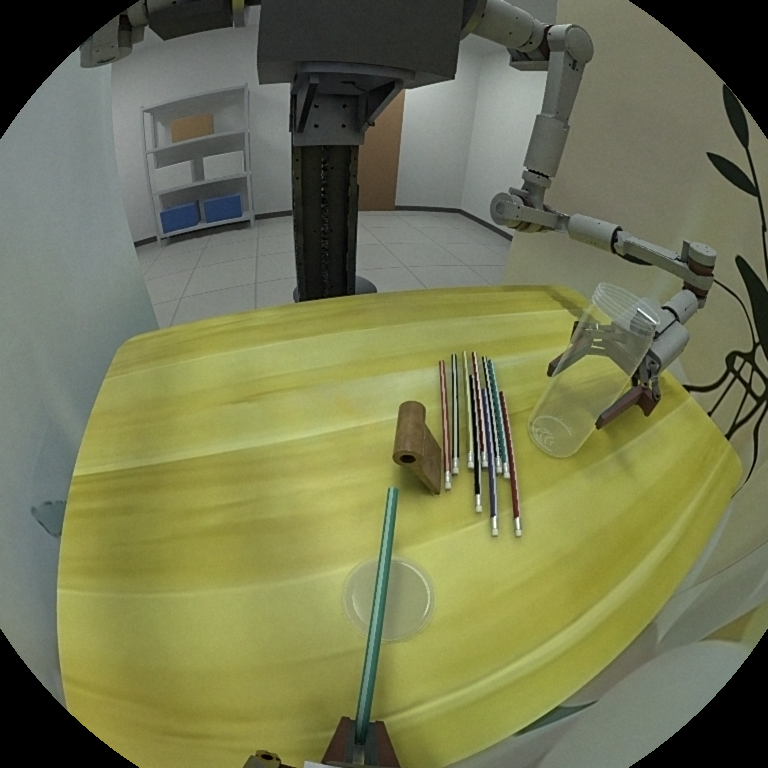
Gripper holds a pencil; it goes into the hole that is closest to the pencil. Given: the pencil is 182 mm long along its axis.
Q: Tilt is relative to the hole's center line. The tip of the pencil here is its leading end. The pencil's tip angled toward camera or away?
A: away

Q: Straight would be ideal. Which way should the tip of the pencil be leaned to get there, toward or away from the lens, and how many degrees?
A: Toward the lens, 3°

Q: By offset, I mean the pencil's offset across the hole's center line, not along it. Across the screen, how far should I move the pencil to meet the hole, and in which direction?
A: 7.7 mm to the right

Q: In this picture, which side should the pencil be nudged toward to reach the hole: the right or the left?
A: It should be nudged toward the right.

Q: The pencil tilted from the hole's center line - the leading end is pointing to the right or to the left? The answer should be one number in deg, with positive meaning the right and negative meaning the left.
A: -1

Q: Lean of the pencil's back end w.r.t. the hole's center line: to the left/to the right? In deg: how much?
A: Right, 1 degree

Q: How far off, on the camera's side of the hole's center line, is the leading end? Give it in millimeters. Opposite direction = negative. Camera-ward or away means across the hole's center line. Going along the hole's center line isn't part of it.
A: 8.5

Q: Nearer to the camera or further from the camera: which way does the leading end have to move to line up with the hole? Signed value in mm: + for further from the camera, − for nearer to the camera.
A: 8.5

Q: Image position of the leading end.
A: [393, 489]

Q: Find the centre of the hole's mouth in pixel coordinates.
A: [407, 459]

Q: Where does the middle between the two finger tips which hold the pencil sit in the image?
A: [360, 736]

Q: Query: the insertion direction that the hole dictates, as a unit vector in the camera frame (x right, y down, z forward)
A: [0.13, -0.68, 0.72]

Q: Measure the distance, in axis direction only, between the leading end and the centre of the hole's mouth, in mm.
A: 31.9 mm

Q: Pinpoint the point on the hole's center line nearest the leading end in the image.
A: [403, 496]

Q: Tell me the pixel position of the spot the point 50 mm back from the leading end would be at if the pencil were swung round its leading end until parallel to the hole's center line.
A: [383, 559]

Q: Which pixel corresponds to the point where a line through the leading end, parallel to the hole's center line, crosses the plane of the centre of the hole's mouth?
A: [398, 451]
